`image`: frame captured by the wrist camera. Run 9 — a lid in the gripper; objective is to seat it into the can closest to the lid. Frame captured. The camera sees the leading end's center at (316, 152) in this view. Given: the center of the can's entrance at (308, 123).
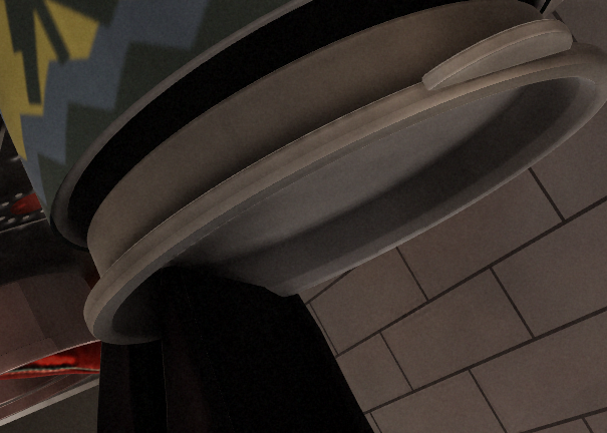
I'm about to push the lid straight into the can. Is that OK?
No. Move the lid 1 mm right and 3 mm towards the camera. Then guide it straight in.
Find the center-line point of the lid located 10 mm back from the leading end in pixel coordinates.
(353, 226)
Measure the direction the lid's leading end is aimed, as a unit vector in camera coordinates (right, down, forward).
[-0.42, -0.88, 0.25]
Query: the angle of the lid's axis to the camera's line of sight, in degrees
74
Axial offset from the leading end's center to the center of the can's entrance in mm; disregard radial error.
3 mm
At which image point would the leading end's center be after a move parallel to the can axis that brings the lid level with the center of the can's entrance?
(306, 133)
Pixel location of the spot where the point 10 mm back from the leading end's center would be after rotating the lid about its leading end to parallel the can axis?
(355, 225)
